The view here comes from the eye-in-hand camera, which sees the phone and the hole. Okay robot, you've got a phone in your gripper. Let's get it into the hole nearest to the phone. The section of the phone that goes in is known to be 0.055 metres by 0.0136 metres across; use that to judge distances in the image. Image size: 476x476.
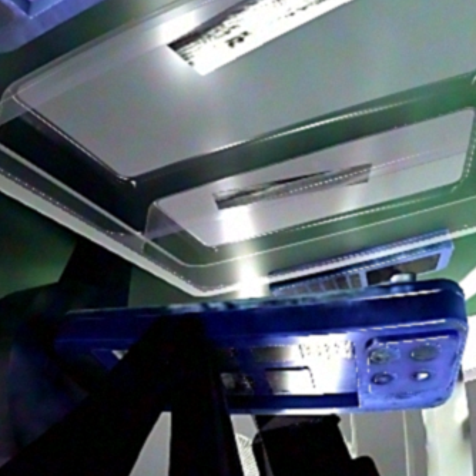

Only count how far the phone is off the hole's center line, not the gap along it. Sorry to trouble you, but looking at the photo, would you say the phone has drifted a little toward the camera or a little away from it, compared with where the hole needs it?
toward

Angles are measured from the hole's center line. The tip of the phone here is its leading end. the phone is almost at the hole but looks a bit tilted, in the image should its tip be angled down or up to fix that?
its tip should be angled down.

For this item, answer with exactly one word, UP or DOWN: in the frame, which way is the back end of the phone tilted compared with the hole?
DOWN

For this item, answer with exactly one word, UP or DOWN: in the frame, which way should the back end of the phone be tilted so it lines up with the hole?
UP

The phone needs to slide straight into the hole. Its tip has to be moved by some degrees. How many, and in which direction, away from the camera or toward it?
2 degrees, toward the camera.

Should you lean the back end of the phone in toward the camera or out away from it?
away

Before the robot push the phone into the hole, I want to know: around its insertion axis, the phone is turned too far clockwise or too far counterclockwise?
Too far counterclockwise

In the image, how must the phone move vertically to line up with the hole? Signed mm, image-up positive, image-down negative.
-11.4 mm
